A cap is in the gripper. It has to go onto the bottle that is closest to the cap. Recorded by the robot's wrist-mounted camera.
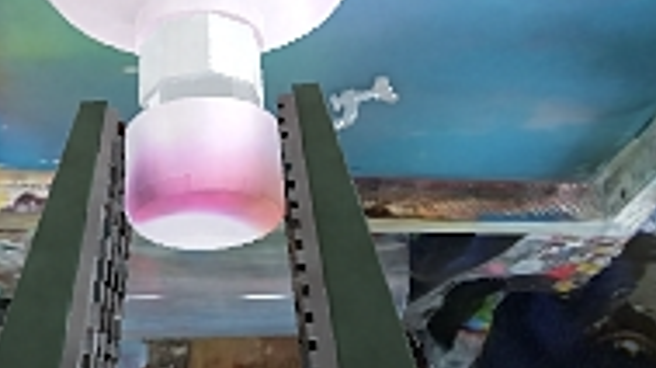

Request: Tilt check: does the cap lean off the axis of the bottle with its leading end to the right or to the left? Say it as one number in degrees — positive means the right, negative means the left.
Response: -1

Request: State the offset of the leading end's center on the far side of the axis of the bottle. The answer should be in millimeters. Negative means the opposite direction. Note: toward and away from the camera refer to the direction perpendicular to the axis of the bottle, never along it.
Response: 1.6

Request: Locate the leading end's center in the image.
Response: [203, 135]

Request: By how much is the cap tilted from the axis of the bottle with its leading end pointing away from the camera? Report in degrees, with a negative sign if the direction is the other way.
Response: 0

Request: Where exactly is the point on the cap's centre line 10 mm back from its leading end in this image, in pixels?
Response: [205, 188]

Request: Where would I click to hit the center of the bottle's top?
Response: [201, 104]

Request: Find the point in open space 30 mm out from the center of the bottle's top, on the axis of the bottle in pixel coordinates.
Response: [205, 269]

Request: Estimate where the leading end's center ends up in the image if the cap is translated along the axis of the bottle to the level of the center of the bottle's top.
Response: [203, 108]

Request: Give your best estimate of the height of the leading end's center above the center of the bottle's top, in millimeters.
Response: 5.4
